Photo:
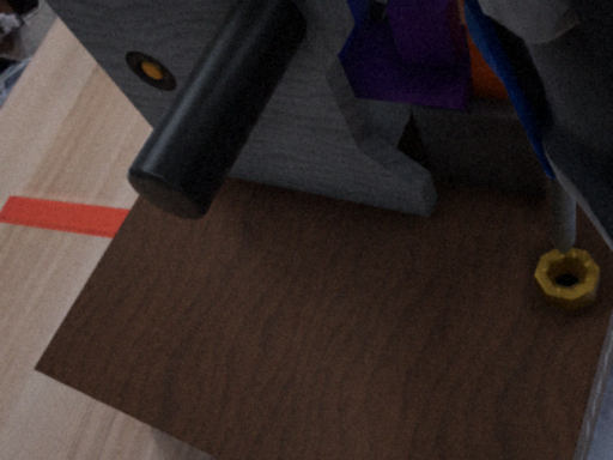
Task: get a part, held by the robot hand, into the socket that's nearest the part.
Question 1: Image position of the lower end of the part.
[563, 251]
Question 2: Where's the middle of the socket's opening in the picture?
[566, 272]
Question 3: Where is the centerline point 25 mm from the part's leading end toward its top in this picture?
[562, 204]
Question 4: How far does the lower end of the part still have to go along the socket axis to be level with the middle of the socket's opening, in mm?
1.1 mm
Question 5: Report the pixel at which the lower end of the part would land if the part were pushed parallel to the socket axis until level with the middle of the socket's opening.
[563, 253]
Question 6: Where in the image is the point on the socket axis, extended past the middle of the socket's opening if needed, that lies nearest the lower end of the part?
[566, 270]
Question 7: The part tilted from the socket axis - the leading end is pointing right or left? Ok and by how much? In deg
left, 1 degree
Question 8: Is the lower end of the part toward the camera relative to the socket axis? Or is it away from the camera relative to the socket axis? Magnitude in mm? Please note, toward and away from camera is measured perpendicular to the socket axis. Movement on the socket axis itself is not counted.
away, 5.8 mm
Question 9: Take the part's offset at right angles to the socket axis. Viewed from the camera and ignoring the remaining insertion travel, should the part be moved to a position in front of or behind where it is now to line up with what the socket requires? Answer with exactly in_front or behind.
in_front
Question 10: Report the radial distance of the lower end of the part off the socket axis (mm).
5.8 mm
